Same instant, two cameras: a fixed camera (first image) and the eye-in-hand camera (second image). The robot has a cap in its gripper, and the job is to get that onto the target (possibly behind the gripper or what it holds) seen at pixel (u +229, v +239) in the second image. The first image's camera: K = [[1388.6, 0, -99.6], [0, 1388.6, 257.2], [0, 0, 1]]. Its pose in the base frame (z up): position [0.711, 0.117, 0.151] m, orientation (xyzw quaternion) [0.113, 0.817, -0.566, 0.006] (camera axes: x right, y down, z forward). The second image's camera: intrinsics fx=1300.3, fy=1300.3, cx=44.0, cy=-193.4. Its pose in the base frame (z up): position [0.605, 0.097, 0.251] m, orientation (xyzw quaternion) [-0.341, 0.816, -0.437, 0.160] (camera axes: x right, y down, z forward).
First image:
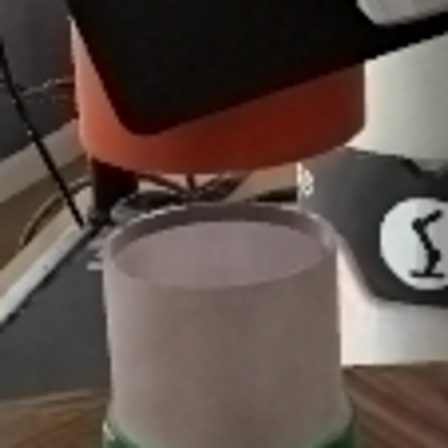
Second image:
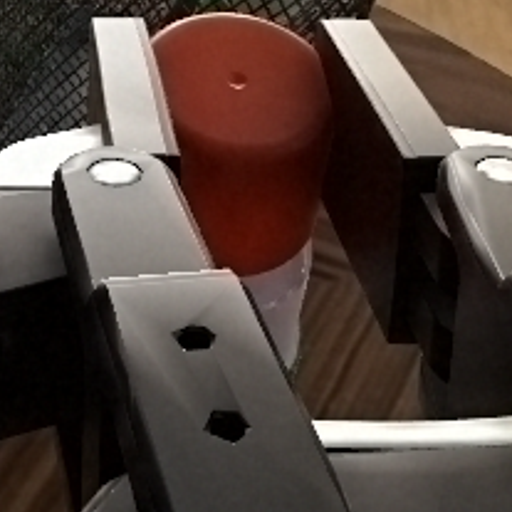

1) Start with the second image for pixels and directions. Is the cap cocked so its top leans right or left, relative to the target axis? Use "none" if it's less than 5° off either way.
none
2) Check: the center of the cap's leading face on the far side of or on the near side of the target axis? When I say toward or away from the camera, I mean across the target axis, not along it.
Near side
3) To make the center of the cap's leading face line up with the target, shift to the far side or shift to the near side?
Far side
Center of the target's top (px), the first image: (216, 241)
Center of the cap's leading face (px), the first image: (220, 129)
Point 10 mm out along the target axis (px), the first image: (211, 146)
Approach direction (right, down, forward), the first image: [0.14, 0.92, 0.36]
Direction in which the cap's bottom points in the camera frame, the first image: [0.14, 0.92, 0.36]
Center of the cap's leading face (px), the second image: (217, 193)
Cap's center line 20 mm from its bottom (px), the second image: (235, 88)
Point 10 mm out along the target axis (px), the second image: (237, 193)
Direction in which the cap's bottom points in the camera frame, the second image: [-0.04, 0.82, 0.56]
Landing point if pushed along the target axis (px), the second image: (207, 254)
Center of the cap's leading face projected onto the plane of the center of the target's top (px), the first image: (227, 256)
